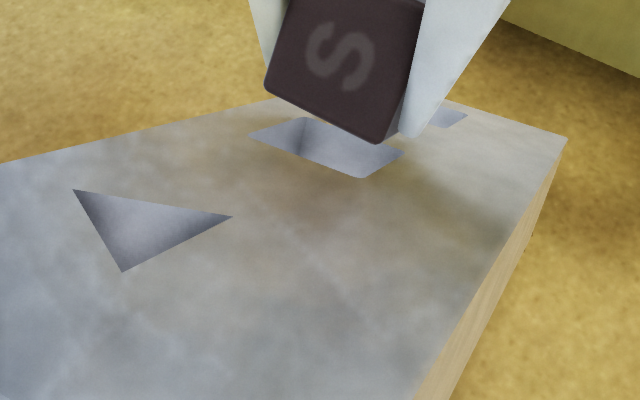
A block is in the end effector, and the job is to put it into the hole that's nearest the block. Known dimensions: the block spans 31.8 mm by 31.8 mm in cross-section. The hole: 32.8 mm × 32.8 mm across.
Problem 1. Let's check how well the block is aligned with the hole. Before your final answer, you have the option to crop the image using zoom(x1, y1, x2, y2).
zoom(170, 0, 440, 270)
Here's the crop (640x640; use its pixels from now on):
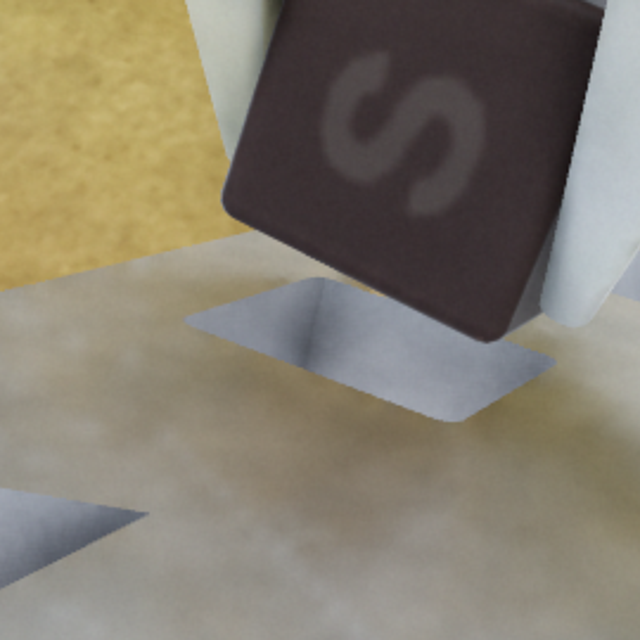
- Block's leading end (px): [407, 257]
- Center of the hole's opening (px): [378, 341]
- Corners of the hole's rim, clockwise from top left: [174, 320], [319, 274], [562, 360], [453, 425]
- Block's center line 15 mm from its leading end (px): [459, 121]
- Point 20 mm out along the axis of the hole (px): [419, 164]
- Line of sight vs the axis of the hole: 73 deg
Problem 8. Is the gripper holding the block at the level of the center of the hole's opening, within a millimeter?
No
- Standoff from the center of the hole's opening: 11.4 mm
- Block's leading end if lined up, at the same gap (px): [401, 242]
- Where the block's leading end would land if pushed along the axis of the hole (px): [383, 358]
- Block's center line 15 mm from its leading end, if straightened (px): [441, 114]
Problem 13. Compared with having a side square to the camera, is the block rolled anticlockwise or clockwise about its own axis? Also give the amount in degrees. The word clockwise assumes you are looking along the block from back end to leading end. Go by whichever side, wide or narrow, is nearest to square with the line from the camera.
17 deg clockwise
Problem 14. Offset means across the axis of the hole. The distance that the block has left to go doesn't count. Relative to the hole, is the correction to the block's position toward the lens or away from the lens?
Away from the lens
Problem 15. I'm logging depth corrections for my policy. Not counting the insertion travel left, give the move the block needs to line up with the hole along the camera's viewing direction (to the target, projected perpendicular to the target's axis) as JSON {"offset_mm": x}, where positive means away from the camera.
{"offset_mm": 5.5}
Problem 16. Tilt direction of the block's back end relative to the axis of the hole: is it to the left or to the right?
Right
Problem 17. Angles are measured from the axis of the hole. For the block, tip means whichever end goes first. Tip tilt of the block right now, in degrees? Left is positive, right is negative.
+8°
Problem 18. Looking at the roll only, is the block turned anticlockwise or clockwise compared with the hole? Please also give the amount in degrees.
3 deg anticlockwise
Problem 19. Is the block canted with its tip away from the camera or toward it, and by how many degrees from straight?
Tip away from the camera, 3°
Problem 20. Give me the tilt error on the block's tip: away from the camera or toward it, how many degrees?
Away from the camera, 3°
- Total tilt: 8 deg
